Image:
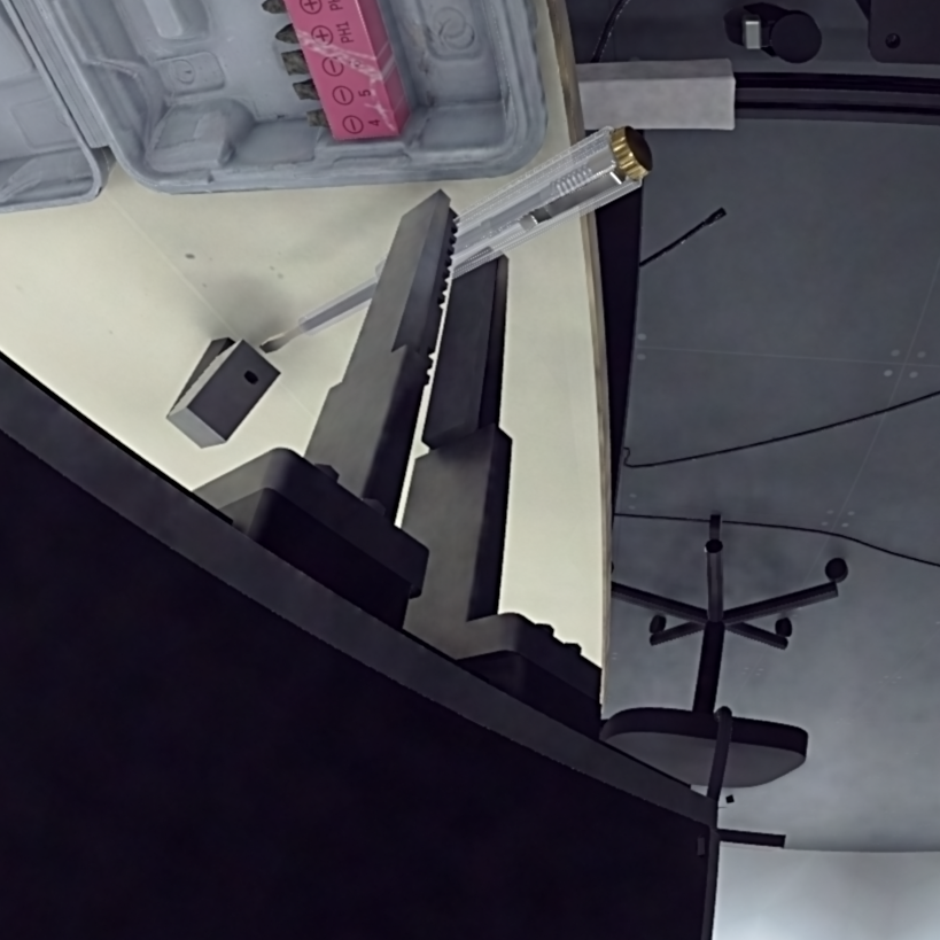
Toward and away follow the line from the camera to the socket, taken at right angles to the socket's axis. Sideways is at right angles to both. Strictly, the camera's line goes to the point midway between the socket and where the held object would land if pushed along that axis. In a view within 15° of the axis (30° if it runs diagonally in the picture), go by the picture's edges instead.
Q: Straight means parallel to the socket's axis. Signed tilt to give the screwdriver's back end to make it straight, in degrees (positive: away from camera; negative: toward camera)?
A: -18.4°

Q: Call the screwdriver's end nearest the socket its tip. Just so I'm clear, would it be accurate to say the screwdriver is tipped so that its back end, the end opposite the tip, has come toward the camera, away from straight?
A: No

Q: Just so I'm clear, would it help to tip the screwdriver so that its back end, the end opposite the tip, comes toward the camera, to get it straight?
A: Yes

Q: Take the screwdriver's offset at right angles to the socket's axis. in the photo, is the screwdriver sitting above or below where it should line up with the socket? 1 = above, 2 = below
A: 1
